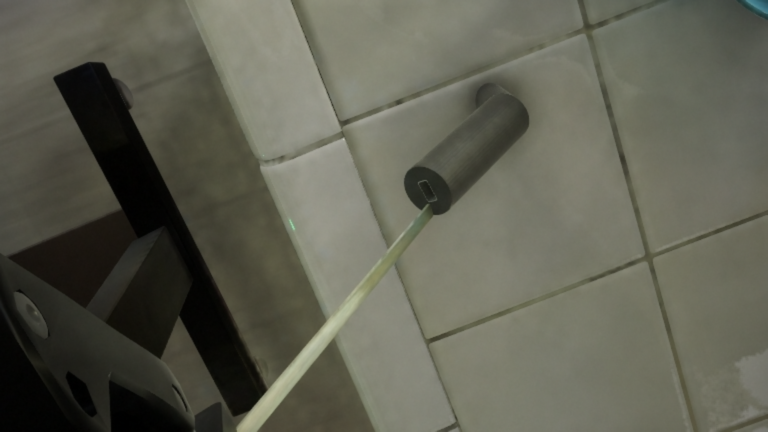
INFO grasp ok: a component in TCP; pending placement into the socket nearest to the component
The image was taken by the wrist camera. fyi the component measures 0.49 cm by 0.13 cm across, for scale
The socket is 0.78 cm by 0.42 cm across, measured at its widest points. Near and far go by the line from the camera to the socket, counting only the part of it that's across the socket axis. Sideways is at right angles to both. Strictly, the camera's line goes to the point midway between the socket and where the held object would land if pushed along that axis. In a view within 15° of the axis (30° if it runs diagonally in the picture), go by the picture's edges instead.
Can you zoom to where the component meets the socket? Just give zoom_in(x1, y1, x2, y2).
zoom_in(370, 150, 470, 250)
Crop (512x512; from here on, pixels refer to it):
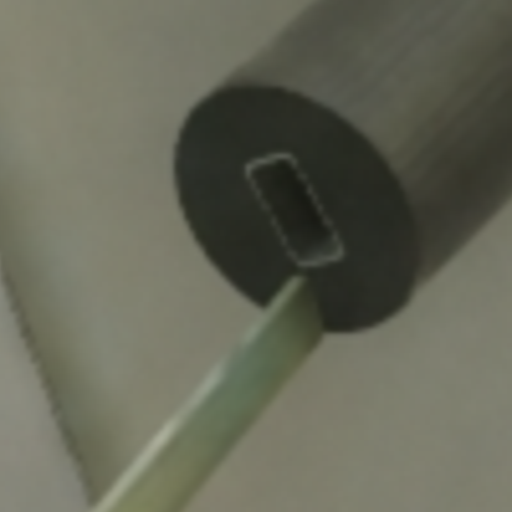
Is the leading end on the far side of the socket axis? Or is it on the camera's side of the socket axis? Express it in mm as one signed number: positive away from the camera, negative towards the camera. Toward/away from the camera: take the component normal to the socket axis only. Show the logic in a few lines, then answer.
Leading end at (308, 306), socket at (294, 210)
Gap along the axis ≈ 1.4 mm
Pushed straight in, it lands at (319, 296)
Its miss has a component of 41.7 px away from the camera
Scale that way ≈ 10.05 px/mm
Offset = 41.7 / 10.05 = 4.1 mm
Answer: 4.1
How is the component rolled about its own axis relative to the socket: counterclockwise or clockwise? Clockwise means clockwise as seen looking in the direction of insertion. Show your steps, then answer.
Across its leading end, its midline runs from (300, 274) to (317, 338)
Matched to the socket, that would run from (292, 276) to (325, 337)
So it's rolled about 14° clockwise
Answer: clockwise
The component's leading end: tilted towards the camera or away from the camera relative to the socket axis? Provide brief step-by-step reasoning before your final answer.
If it were straight, the component would be seen about 47° from end-on
It's seen about 34° from end-on
Its rear end leans 47 - 34 = 13° towards the camera, so its leading end points away from the camera
Answer: away
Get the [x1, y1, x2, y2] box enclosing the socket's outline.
[245, 156, 343, 264]
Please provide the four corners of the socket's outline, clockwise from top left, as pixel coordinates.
(245, 168), (289, 156), (343, 253), (299, 264)
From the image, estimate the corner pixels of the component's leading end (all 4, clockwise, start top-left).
(291, 275), (308, 274), (326, 337), (309, 339)
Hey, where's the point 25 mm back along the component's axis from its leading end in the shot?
(166, 476)
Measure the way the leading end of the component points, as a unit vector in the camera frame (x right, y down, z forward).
[0.41, -0.44, 0.80]
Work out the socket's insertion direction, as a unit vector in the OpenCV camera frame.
[0.56, -0.52, 0.65]
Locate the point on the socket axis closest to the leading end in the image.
(283, 220)
